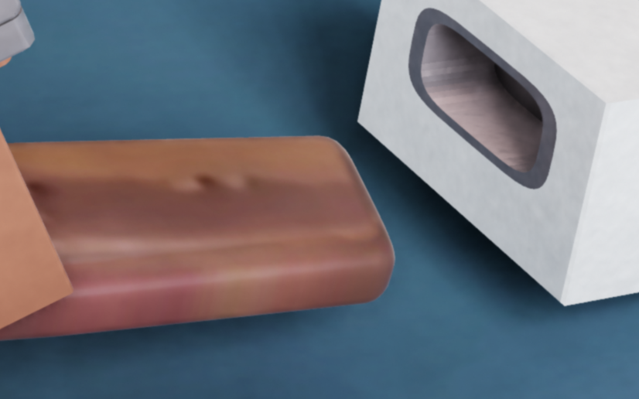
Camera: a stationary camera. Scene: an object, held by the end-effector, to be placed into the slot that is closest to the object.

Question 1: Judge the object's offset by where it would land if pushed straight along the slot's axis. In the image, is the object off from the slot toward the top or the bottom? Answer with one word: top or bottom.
bottom
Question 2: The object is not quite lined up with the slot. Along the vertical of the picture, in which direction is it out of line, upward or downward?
Downward
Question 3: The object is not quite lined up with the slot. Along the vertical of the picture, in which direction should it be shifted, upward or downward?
Upward
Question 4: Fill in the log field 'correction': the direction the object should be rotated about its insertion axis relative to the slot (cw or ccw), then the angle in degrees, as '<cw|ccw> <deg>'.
ccw 11
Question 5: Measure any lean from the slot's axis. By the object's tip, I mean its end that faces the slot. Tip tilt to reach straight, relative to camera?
10° away from the camera.
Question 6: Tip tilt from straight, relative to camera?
10° toward the camera.
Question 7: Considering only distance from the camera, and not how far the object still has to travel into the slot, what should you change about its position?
Move it closer to the camera
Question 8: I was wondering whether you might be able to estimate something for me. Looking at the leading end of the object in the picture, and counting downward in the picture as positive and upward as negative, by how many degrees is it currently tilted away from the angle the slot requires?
+5°
